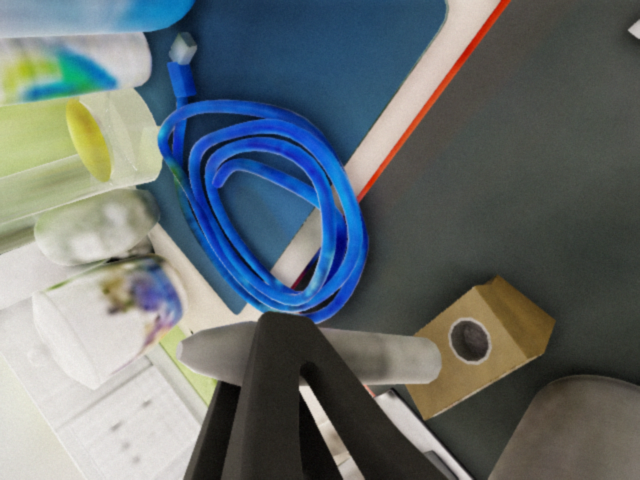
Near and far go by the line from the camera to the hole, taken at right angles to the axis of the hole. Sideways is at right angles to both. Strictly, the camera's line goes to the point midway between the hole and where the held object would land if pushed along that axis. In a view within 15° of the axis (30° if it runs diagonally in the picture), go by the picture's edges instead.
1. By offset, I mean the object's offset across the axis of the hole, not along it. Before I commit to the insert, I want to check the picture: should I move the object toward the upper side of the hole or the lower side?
Move it toward the upper side in the picture.
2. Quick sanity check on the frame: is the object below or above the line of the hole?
Below
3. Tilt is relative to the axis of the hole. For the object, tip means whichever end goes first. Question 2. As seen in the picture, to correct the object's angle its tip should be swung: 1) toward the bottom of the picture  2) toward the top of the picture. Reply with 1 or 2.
2
